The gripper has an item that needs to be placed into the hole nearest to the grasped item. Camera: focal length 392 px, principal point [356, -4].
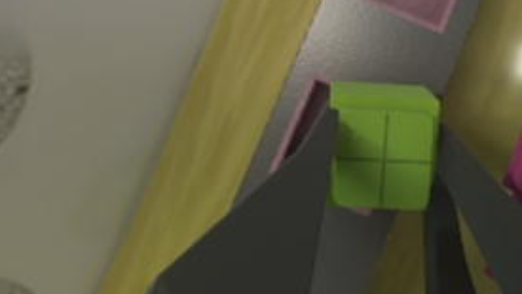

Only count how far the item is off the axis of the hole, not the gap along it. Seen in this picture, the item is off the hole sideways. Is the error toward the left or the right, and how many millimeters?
Toward the right, 12.4 mm
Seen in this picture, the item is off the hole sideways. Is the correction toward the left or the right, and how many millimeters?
Toward the left, 12.4 mm
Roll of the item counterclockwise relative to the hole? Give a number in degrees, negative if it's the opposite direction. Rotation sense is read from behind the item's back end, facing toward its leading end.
19
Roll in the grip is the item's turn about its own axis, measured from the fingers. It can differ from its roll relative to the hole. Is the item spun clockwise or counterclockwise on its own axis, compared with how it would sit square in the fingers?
counterclockwise
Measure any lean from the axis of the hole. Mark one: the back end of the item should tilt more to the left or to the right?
left
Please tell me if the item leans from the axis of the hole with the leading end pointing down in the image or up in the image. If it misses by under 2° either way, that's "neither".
up
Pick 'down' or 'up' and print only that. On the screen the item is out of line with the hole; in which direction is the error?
up
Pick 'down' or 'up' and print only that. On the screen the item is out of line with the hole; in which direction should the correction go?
down
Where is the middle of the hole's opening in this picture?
[340, 142]
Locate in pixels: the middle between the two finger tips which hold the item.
[382, 125]
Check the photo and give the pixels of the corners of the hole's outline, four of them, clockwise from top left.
[315, 78], [402, 116], [365, 209], [276, 169]
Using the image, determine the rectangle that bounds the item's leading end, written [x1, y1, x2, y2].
[324, 80, 425, 180]
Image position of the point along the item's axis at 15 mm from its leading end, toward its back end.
[380, 147]
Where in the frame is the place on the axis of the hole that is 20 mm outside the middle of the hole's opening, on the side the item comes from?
[337, 159]
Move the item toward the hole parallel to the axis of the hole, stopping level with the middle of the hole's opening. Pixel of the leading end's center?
[373, 123]
